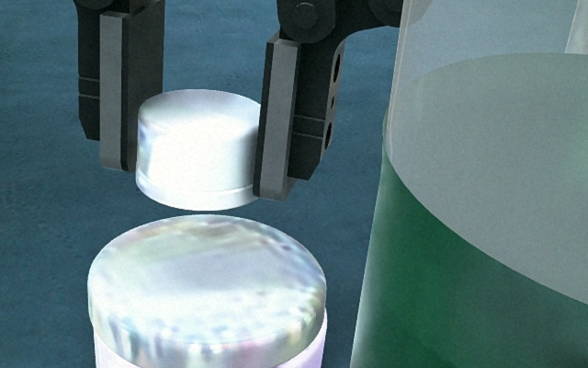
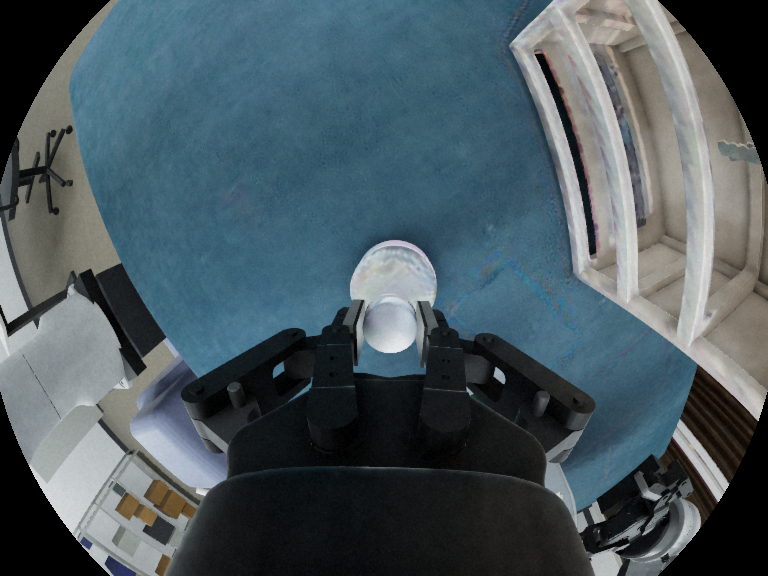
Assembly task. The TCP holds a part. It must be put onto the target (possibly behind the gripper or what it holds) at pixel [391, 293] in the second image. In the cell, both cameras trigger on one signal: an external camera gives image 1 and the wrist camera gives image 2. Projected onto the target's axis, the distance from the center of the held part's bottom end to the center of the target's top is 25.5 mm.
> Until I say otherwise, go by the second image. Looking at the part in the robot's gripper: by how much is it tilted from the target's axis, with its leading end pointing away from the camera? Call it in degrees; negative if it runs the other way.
5
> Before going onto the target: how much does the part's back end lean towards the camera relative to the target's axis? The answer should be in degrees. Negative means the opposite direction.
5
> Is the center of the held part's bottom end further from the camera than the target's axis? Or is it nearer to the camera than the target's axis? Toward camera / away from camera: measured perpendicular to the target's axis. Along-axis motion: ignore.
Further
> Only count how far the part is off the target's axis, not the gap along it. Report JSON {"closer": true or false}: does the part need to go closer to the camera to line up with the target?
{"closer": true}
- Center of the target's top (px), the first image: (204, 267)
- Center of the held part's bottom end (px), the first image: (200, 185)
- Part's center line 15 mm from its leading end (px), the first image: (204, 125)
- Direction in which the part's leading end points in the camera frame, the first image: [-0.09, 0.91, 0.39]
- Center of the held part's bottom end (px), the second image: (390, 316)
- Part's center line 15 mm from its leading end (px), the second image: (390, 326)
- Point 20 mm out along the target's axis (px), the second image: (391, 306)
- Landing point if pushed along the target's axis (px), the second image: (391, 299)
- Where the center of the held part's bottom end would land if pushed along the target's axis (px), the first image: (197, 275)
